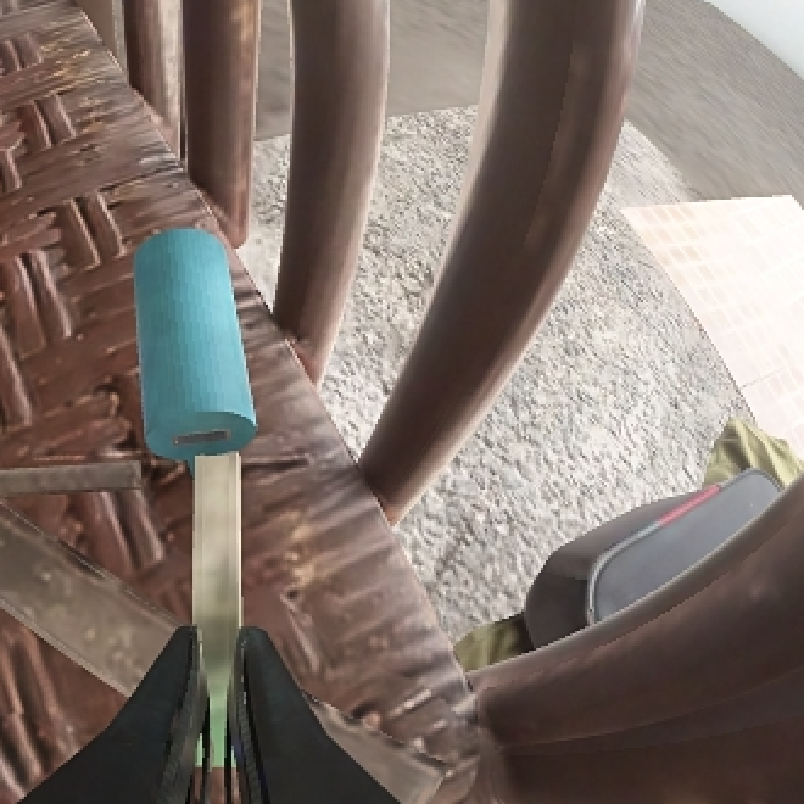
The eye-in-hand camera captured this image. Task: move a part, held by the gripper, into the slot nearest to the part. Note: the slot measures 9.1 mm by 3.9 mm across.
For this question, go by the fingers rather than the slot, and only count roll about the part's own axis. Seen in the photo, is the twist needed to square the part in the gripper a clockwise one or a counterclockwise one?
It's a clockwise twist.
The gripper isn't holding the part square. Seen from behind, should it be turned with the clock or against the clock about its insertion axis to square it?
It should be turned with the clock.
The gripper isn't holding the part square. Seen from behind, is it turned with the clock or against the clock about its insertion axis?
It's turned against the clock.
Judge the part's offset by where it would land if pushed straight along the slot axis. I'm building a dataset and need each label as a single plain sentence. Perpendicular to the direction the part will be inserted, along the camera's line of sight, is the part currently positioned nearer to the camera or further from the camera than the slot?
It is positioned further from the camera.
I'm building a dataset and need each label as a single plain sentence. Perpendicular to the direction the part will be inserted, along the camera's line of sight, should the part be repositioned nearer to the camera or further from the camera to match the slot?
It should be repositioned nearer to the camera.
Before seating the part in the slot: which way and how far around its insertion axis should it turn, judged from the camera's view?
clockwise 13°
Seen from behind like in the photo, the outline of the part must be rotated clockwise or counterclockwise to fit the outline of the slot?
clockwise
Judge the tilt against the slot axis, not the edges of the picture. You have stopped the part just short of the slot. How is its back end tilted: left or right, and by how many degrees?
Left, 7°
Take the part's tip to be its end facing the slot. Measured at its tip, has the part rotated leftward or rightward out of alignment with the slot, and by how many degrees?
Rightward, 7°
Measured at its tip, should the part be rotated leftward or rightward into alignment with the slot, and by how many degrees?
Leftward, 7°
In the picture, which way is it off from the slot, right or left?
right
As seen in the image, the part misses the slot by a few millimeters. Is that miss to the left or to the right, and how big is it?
To the right, 2.5 mm
